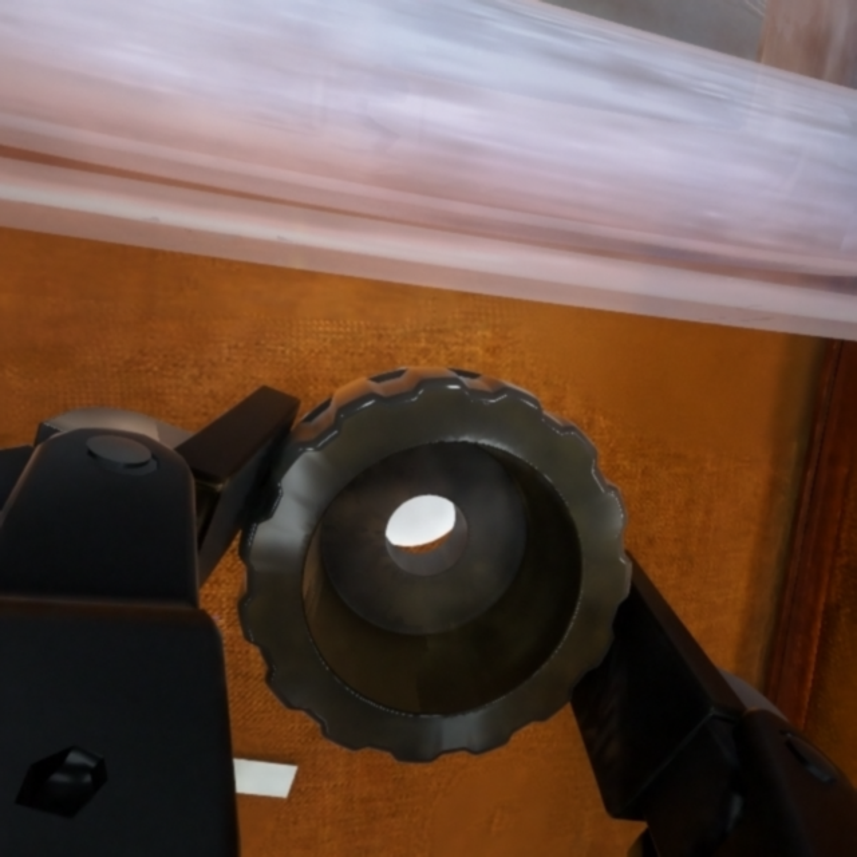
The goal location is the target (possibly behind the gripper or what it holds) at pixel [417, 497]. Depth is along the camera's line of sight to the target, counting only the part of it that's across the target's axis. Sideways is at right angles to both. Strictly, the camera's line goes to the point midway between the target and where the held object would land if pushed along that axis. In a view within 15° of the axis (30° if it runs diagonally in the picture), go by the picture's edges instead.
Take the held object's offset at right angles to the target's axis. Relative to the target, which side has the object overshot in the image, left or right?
Left

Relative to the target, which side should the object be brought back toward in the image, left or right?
Right

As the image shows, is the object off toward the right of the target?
No

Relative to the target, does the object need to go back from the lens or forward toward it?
Back from the lens, 3 mm.

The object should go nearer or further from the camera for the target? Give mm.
Further, 3 mm.
